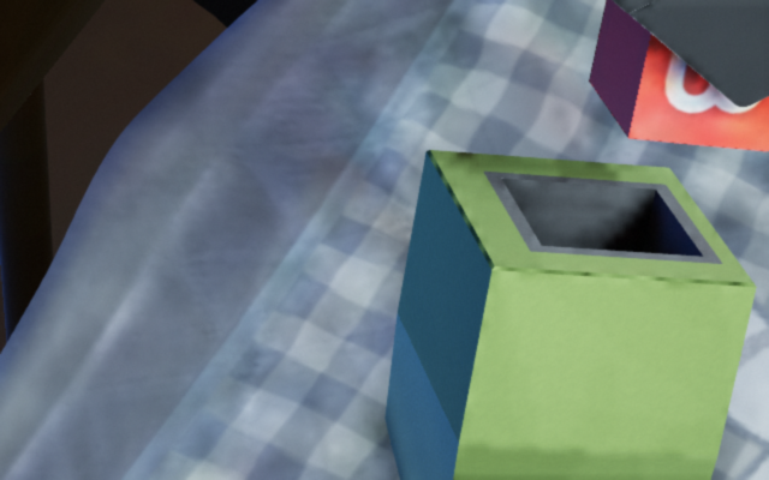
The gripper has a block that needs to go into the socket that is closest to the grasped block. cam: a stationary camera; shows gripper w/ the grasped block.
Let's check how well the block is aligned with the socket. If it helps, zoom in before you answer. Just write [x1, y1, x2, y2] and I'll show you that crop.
[289, 0, 769, 480]
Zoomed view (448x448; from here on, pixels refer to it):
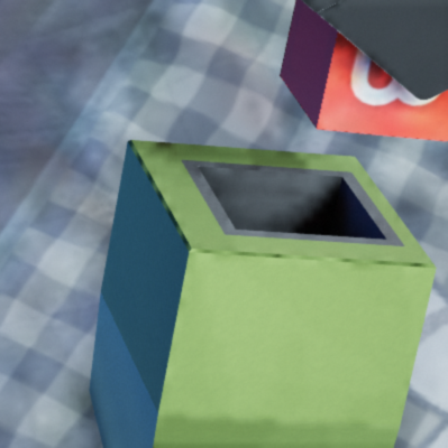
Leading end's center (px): x=365, y=108
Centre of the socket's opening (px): x=290, y=202
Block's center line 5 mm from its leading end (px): x=370, y=86
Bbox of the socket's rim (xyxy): [197, 166, 386, 239]
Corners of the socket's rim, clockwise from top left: x=197, y=166, x=342, y=176, x=386, y=239, x=235, y=229
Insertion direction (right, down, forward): [-0.16, 0.91, 0.38]
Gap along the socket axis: 21.4 mm
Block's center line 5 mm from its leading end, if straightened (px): x=370, y=86
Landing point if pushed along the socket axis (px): x=345, y=202

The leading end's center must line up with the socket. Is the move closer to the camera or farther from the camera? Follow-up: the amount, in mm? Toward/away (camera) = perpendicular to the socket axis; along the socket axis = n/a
6.2 mm closer

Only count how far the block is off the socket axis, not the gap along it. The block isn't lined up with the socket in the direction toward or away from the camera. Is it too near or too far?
Too far

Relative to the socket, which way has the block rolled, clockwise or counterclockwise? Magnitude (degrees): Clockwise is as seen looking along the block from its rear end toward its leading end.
1 deg clockwise

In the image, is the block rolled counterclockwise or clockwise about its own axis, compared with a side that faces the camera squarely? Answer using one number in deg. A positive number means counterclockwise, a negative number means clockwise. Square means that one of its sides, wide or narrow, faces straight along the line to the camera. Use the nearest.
21

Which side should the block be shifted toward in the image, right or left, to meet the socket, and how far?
Left, 11.2 mm

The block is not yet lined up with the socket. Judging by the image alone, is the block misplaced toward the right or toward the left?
Toward the right
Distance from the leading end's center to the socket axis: 12.8 mm
